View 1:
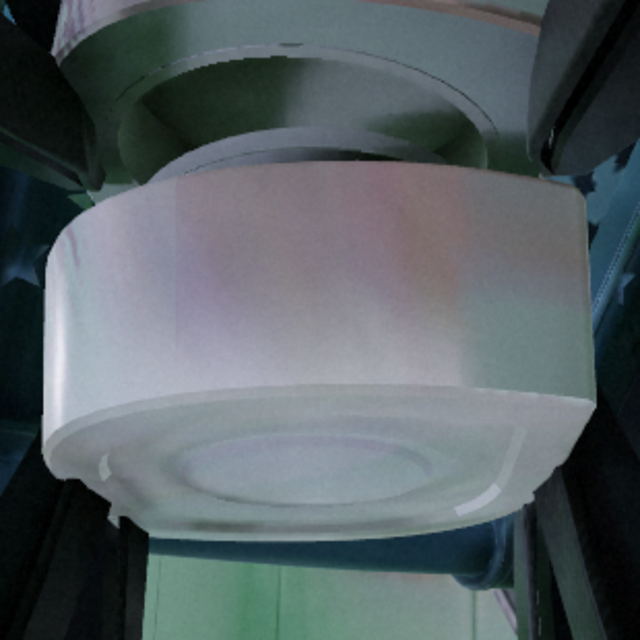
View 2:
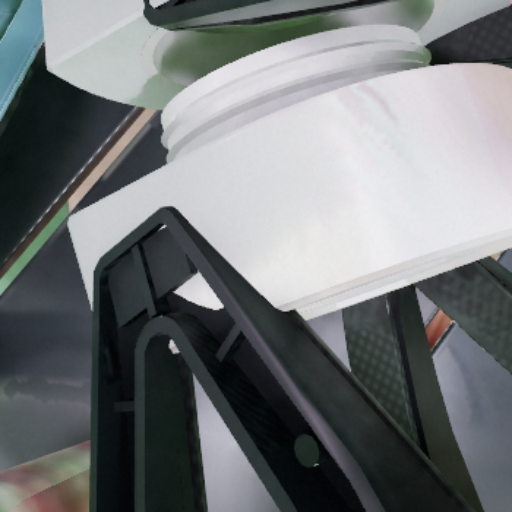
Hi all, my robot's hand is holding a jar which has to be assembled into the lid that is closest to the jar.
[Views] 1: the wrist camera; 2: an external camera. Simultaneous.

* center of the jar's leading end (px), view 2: (292,83)
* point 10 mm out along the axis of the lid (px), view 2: (311,110)
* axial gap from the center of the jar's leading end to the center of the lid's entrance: 5 mm
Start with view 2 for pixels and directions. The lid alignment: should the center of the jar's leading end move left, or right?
right
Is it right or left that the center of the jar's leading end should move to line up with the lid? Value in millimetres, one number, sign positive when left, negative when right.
-2
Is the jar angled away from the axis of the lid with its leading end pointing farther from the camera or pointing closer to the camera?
closer
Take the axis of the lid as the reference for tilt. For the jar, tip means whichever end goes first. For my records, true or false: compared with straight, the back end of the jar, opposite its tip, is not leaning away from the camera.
False
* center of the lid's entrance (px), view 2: (296,39)
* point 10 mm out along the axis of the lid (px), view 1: (293,257)
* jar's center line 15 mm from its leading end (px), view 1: (305,358)
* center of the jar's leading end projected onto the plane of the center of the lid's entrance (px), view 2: (284,47)
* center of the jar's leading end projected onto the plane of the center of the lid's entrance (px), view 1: (307,179)
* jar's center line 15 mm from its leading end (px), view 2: (327,191)
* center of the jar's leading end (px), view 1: (303,225)
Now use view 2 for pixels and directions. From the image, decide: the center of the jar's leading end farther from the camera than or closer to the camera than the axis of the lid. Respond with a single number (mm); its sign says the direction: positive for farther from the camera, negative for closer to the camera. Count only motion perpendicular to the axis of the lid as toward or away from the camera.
2
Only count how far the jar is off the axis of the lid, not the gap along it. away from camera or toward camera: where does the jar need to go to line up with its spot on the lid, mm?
toward camera, 2 mm
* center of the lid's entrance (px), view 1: (300,167)
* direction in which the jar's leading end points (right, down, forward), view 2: [-0.31, -0.89, 0.32]
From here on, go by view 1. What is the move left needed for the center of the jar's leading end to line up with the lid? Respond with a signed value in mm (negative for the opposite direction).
1
